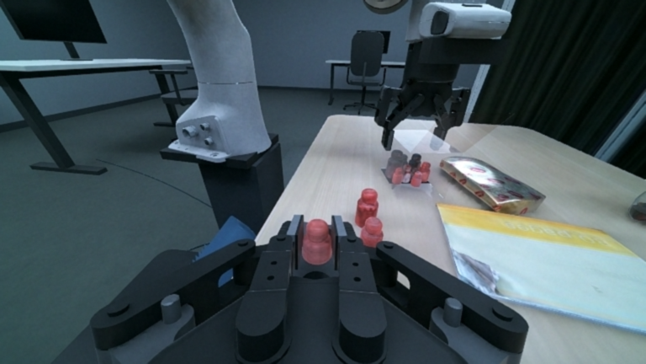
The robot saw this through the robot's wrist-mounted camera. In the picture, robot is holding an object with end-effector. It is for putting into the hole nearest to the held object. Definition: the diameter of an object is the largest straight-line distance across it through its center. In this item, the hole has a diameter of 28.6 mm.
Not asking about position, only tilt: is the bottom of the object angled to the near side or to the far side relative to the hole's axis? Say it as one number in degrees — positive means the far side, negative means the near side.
-5
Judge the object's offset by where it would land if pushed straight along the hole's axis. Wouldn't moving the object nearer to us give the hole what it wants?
Yes
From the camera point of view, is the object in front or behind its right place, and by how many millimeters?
Behind, 11 mm
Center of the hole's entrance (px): [316, 286]
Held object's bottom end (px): [316, 253]
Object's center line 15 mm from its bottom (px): [317, 238]
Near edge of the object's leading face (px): [316, 265]
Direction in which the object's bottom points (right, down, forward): [-0.02, 0.89, 0.45]
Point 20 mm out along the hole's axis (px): [316, 271]
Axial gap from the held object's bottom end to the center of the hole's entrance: 27 mm
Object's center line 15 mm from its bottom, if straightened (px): [317, 239]
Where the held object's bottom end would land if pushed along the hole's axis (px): [316, 274]
